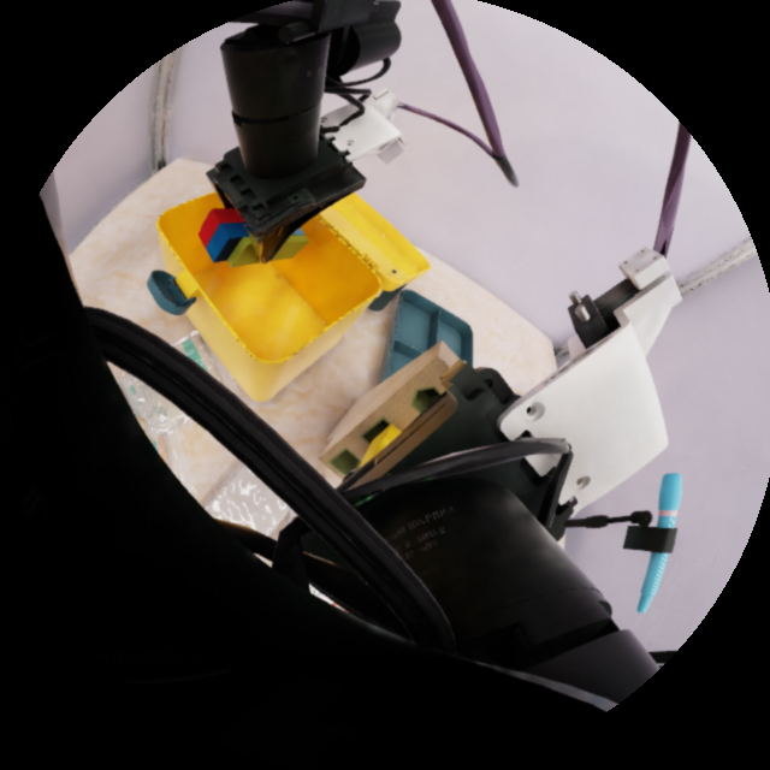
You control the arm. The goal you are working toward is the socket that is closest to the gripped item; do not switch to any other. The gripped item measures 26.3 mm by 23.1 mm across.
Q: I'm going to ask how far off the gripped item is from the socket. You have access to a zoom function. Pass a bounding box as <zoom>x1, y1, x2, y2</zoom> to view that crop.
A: <zoom>300, 360, 430, 490</zoom>
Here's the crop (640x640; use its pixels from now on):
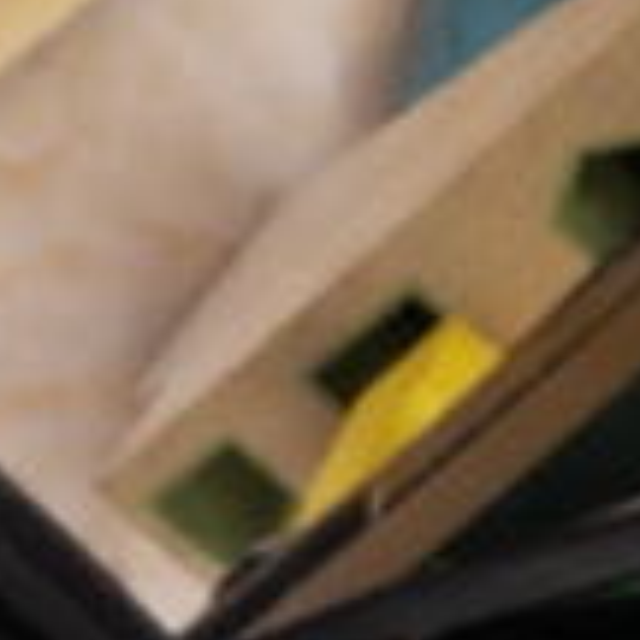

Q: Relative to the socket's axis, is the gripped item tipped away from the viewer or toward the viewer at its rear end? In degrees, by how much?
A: toward, 1 degree

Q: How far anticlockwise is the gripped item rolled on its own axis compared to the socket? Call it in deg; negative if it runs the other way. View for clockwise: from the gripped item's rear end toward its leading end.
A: 3
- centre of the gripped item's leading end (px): (456, 401)
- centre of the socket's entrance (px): (412, 384)
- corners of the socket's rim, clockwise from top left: (309, 377), (413, 293), (519, 391), (410, 467)
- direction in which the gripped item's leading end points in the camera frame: [0.25, -0.40, 0.88]
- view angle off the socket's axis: 39 degrees
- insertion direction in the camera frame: [0.26, -0.42, 0.87]
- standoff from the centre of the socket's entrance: 0.5 mm
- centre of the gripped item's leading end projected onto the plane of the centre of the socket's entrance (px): (456, 399)
